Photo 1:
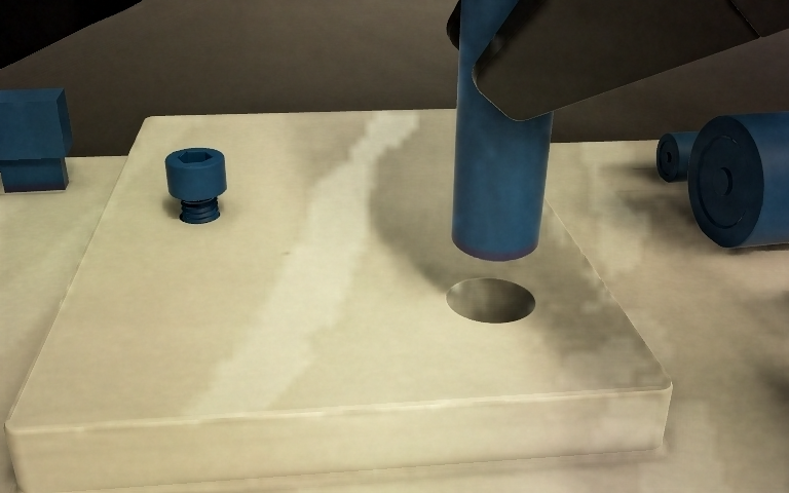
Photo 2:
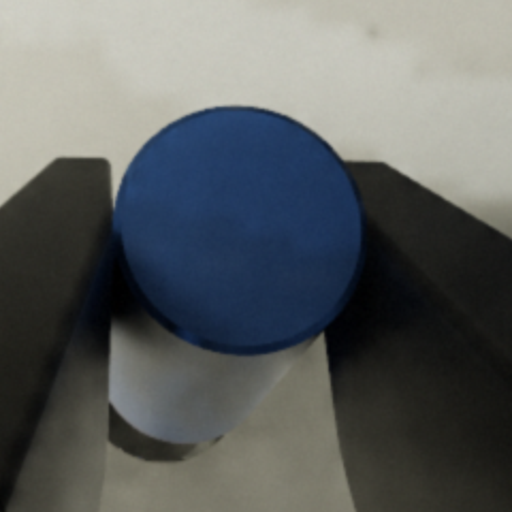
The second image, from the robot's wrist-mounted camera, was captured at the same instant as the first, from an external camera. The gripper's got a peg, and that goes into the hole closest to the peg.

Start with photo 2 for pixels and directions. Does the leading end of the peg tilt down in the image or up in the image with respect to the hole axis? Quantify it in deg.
down, 2°

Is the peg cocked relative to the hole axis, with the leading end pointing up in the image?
no
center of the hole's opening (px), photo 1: (490, 299)
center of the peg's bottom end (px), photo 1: (494, 238)
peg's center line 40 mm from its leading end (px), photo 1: (511, 25)
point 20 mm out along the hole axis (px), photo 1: (497, 203)
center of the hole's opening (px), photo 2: (162, 374)
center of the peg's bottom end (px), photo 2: (183, 355)
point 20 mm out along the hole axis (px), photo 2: (201, 346)
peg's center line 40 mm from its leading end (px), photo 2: (226, 257)
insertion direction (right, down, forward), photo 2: [-0.14, 0.33, 0.93]
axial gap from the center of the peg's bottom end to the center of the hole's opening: 13.1 mm
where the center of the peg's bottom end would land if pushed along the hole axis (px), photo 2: (159, 372)
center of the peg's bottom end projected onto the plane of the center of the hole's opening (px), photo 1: (490, 300)
